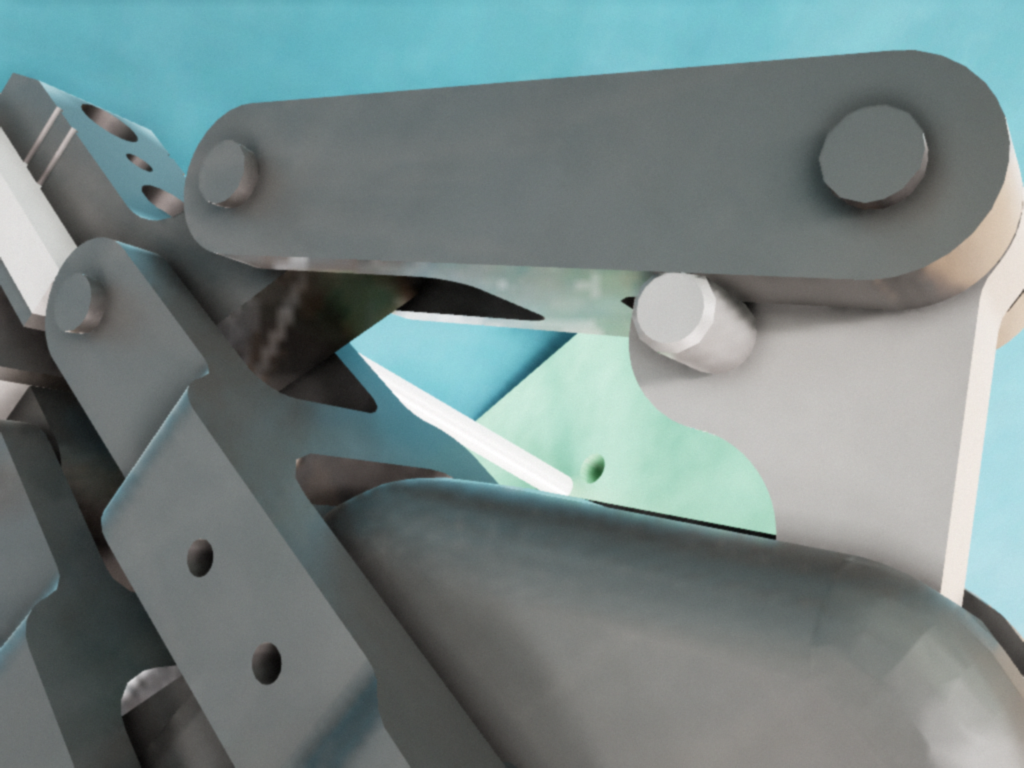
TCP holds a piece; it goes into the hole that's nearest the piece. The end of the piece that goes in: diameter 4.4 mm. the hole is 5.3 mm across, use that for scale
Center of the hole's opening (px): (592, 468)
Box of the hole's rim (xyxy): [580, 453, 604, 483]
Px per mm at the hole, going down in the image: 6.0
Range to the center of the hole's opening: 16.3 cm
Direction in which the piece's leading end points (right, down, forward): [0.74, 0.47, 0.48]
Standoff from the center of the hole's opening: 0.03 cm
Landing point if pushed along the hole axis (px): (566, 490)
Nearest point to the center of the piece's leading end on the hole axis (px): (591, 467)

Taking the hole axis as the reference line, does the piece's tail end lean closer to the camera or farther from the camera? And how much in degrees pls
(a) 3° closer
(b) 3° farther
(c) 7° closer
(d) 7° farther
d

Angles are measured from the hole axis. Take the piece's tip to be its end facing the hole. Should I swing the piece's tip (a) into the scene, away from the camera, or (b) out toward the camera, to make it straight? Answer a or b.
a

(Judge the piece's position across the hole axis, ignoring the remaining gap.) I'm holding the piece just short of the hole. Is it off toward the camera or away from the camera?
It's off away from the camera.

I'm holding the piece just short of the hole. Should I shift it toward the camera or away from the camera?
I should shift it toward the camera.
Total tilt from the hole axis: 8°
